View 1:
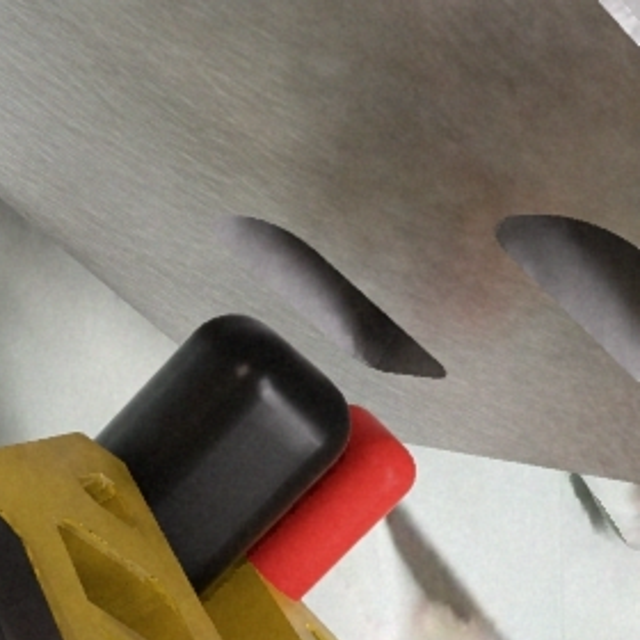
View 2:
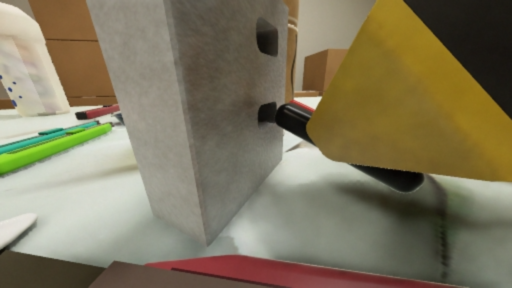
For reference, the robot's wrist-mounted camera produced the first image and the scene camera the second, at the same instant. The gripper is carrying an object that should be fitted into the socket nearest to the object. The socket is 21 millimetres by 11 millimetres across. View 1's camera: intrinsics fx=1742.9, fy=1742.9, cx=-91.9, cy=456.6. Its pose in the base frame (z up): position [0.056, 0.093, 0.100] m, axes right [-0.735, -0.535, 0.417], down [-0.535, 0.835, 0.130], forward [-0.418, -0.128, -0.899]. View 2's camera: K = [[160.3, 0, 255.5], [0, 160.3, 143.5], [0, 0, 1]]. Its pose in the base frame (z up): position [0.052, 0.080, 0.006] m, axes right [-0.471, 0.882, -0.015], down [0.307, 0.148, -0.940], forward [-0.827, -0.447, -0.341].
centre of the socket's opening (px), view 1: (324, 298)
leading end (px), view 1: (332, 381)
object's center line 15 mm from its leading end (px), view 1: (192, 524)
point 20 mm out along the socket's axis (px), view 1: (188, 521)
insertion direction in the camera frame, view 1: [0.54, -0.84, 0.13]
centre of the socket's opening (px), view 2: (268, 115)
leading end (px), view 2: (281, 109)
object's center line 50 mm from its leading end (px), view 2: (399, 170)
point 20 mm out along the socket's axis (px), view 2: (313, 118)
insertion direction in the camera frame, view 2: [-0.88, -0.15, 0.45]
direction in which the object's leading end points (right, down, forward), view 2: [-0.82, -0.50, 0.28]
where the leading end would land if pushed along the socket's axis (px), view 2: (270, 109)
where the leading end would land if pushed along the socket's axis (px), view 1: (369, 320)
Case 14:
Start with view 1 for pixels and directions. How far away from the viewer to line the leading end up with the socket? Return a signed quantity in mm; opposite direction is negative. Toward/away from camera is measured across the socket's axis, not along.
1
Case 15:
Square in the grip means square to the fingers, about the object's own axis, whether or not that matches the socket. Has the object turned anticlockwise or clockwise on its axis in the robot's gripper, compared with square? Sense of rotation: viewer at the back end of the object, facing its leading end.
anticlockwise
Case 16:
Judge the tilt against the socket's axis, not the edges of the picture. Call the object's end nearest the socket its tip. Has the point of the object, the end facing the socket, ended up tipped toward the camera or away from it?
Toward the camera
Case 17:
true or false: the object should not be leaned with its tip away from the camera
false
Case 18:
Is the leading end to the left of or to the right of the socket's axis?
right
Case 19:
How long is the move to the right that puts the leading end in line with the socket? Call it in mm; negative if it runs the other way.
-4
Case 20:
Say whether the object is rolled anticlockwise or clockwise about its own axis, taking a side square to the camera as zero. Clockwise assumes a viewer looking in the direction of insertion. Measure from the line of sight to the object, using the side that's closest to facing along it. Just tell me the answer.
clockwise
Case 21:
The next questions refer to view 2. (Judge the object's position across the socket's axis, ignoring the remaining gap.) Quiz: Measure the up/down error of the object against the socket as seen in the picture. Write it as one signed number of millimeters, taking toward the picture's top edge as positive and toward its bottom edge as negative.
+3 mm
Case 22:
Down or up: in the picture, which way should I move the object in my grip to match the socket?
down
